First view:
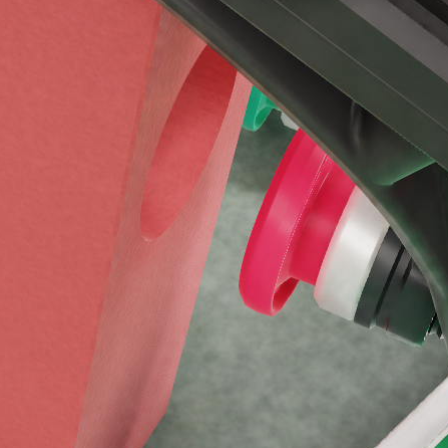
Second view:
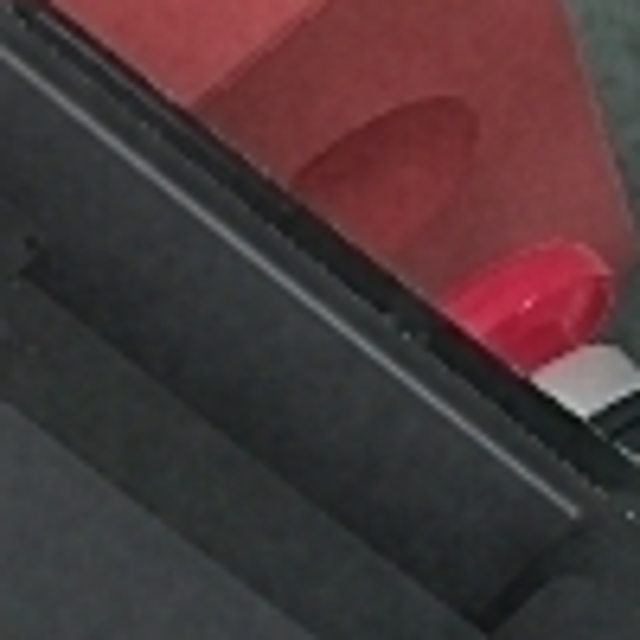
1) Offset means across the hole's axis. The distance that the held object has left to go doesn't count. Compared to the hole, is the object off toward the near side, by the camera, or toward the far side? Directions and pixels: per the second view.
Toward the far side, 5.8 mm.

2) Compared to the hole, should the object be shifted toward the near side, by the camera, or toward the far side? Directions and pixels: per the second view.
Toward the near side, 5.8 mm.

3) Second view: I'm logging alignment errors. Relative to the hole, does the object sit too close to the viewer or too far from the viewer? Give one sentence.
It sits too far from the viewer.
